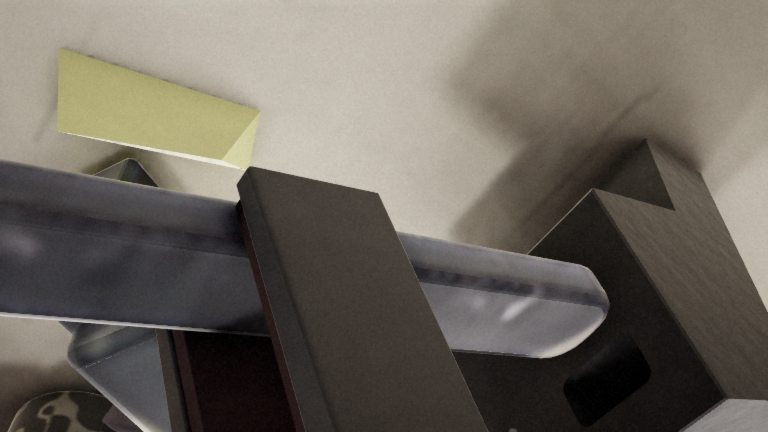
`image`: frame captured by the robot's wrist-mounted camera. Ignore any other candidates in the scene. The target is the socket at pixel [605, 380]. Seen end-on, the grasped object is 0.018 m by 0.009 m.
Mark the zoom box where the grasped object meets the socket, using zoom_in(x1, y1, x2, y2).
zoom_in(358, 22, 768, 432)
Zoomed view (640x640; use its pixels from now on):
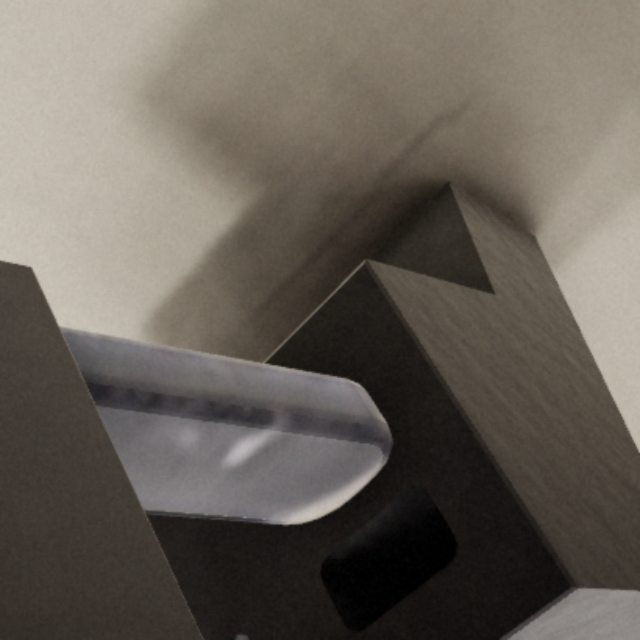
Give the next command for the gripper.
Roll the grasped object 2° clockwise, as seen from its rear end. Move the grasped object 12 mm down in the image and 2 mm farther from the camera. Then push it straight in.
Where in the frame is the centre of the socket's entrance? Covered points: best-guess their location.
(385, 559)
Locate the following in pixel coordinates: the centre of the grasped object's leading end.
(352, 457)
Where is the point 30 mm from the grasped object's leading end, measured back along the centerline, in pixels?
(165, 433)
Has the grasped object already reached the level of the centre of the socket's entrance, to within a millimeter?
No
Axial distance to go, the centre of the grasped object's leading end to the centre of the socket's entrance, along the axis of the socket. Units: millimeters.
10 mm
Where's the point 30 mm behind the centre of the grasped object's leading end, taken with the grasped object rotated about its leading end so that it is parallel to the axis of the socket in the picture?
(168, 432)
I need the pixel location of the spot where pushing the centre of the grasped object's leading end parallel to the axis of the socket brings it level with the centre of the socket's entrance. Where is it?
(406, 464)
